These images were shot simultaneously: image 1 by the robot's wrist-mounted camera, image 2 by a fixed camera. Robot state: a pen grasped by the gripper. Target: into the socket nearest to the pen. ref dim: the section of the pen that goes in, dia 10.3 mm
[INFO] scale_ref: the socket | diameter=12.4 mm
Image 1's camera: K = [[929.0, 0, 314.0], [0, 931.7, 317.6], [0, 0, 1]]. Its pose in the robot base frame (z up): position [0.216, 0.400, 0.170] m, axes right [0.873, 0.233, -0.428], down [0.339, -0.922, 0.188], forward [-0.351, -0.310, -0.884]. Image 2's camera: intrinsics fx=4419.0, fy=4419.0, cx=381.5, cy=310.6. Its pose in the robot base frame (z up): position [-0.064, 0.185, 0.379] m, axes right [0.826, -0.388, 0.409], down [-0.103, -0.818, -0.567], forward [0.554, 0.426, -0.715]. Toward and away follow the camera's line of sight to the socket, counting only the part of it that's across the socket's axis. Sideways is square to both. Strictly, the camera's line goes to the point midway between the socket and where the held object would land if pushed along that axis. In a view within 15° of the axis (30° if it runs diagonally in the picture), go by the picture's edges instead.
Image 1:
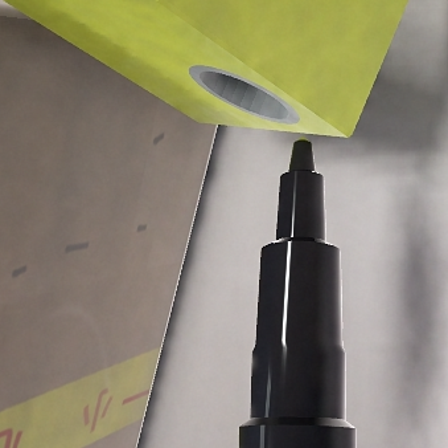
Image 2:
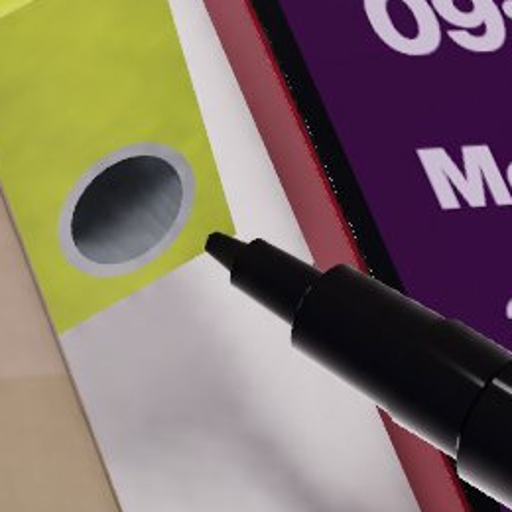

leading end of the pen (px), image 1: (302, 136)
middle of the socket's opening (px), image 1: (244, 95)
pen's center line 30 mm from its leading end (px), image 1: (298, 370)
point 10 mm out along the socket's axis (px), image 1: (213, 167)
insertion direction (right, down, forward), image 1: [0.38, -0.92, 0.07]
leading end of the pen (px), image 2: (204, 237)
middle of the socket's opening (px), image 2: (127, 210)
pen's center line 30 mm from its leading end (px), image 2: (443, 381)
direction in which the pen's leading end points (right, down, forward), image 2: [-0.79, -0.47, 0.40]
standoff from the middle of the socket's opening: 2.0 mm
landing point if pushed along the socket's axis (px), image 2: (194, 226)
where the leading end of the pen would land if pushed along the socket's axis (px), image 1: (308, 122)
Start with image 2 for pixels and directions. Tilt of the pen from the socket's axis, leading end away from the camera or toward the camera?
toward
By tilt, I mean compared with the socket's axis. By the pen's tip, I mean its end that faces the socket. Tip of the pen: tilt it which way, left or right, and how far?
13.7° to the right
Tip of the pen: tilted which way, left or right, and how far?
13.7° to the left
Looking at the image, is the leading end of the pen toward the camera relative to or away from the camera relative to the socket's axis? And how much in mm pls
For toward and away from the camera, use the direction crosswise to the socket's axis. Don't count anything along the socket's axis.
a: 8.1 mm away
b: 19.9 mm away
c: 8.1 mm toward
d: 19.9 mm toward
a
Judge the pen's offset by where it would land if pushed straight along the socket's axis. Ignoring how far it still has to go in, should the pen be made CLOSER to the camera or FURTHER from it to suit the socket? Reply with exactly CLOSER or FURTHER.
CLOSER
